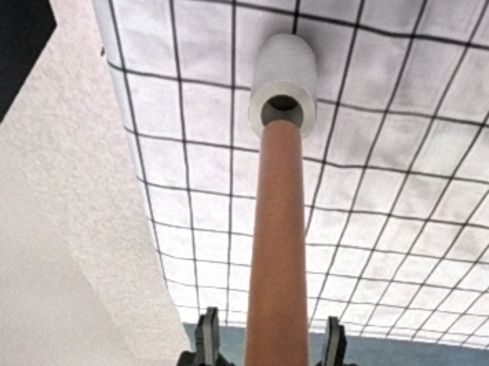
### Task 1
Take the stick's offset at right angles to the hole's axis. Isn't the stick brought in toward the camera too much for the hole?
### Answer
No
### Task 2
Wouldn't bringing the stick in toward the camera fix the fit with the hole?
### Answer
Yes
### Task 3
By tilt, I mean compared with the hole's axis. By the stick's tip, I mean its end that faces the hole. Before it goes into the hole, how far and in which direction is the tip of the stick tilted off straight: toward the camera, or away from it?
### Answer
7° away from the camera
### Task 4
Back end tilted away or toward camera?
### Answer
toward
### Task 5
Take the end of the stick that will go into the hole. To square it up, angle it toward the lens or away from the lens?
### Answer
Toward the lens
